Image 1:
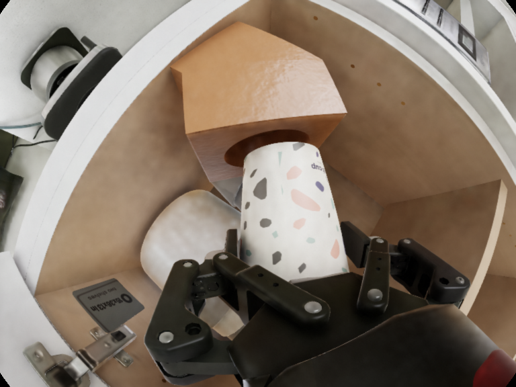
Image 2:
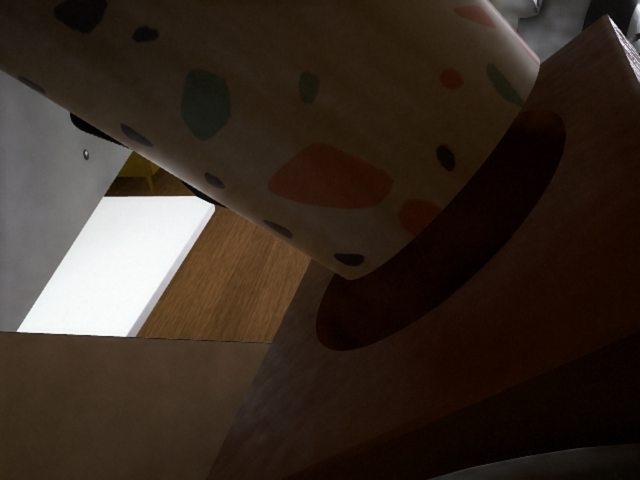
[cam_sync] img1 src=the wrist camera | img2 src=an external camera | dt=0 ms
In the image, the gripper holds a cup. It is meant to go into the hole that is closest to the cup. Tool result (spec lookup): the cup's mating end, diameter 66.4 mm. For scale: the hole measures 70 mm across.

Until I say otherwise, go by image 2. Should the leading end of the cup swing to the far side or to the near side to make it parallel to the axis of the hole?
Far side
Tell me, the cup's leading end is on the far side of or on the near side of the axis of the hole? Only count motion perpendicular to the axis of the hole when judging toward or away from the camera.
Near side
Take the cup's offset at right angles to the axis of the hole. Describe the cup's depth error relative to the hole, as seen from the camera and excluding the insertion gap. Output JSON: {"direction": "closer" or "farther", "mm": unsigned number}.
{"direction": "closer", "mm": 2.2}
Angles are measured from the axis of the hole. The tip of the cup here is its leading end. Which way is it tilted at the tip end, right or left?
right
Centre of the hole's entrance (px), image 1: (267, 151)
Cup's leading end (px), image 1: (281, 158)
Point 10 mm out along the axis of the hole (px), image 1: (270, 162)
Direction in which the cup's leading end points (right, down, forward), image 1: [-0.08, -0.97, 0.23]
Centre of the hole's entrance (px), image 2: (426, 224)
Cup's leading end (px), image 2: (433, 169)
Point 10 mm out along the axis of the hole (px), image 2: (395, 194)
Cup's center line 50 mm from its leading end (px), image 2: (245, 15)
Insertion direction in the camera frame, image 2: [0.71, 0.67, 0.23]
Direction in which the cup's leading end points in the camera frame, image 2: [0.78, 0.61, 0.13]
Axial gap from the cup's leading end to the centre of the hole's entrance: 0.0089 m
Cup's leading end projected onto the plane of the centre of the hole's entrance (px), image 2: (460, 197)
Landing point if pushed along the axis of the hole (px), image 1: (279, 148)
